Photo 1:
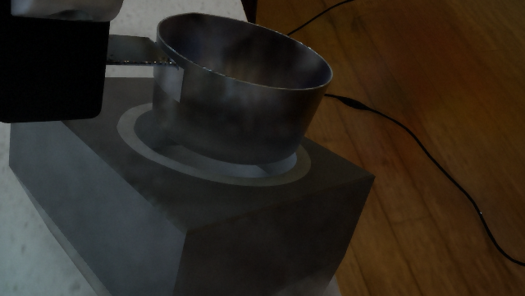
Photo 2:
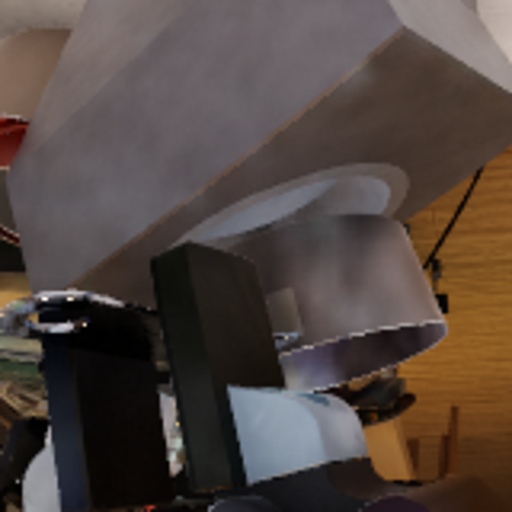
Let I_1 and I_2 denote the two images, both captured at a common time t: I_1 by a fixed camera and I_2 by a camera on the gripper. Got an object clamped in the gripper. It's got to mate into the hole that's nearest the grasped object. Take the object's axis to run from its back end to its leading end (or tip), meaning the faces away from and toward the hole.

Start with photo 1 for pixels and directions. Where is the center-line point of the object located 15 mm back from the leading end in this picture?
(238, 83)
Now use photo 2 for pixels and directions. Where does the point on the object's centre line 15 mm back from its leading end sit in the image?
(315, 317)
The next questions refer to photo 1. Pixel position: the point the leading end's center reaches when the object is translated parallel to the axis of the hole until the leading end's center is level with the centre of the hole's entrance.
(224, 135)
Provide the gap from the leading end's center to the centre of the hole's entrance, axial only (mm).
5.0
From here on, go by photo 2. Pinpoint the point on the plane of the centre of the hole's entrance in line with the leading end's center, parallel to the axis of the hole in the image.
(292, 241)
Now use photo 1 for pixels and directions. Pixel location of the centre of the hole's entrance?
(217, 137)
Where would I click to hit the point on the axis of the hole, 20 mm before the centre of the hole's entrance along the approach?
(230, 81)
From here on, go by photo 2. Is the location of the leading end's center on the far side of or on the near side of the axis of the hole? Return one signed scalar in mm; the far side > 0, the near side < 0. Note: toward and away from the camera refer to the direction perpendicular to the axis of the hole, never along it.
2.9
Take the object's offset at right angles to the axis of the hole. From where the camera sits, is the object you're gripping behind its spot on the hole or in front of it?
Behind
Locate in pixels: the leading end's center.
(300, 259)
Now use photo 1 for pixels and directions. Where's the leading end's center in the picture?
(227, 122)
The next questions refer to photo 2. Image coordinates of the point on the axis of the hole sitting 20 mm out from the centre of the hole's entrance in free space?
(315, 315)
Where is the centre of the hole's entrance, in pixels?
(282, 241)
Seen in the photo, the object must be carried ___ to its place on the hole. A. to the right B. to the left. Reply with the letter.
B
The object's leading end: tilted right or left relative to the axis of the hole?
right
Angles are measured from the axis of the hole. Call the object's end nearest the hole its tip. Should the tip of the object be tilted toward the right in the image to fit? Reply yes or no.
no
